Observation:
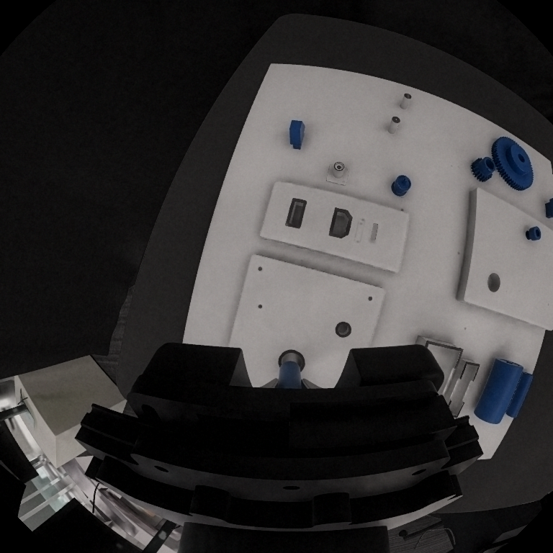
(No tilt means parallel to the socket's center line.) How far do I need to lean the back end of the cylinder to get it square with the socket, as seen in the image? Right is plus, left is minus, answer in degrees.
-7.0°
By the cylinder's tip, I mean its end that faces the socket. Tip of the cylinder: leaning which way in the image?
Left
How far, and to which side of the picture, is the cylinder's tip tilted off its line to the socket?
7.0° to the left
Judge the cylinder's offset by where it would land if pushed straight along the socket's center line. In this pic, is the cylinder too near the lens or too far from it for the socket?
Too far
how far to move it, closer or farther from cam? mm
closer, 3.4 mm
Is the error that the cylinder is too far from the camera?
Yes
